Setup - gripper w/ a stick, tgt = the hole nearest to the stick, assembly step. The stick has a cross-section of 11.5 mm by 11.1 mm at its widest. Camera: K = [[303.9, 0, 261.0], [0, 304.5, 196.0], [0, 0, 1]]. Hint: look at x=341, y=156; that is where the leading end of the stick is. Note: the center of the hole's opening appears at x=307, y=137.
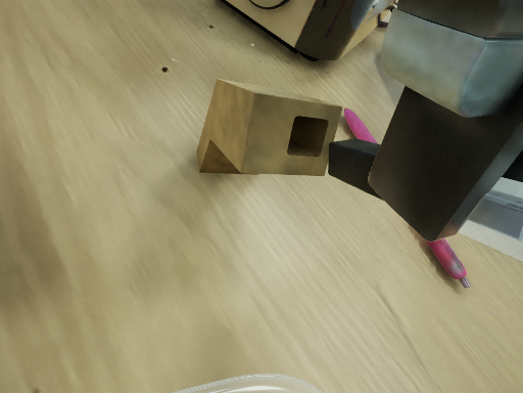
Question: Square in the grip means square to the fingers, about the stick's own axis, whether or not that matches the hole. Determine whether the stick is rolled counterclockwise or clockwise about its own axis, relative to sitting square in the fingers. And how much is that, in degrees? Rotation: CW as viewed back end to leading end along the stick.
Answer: 1° counterclockwise

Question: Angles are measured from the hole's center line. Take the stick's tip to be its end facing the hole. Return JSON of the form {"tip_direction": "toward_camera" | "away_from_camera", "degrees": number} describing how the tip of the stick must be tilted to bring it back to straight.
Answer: {"tip_direction": "toward_camera", "degrees": 2}

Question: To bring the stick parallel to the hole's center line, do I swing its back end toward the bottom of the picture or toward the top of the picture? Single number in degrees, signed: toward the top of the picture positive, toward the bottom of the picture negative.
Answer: -5

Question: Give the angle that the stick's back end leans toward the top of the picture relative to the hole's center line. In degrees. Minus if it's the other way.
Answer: 5

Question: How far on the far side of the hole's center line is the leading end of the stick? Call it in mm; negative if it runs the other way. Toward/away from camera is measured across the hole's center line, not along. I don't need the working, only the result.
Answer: 9.8

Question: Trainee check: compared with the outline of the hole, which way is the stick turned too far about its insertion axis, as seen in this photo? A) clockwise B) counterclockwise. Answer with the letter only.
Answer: B

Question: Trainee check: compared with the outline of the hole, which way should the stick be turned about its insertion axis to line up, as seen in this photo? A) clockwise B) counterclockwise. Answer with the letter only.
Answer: A

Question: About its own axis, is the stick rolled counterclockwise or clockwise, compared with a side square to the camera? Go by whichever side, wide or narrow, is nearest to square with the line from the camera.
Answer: counterclockwise
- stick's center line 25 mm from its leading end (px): x=399, y=176
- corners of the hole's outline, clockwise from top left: x=294, y=115, x=329, y=119, x=319, y=157, x=286, y=154
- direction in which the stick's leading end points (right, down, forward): [-0.37, -0.33, 0.87]
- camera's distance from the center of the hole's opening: 10.6 cm
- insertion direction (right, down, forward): [-0.37, -0.41, 0.83]
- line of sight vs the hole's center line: 34°
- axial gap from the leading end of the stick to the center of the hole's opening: 8.3 mm
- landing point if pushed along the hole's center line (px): x=327, y=149
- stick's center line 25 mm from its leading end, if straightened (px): x=397, y=185
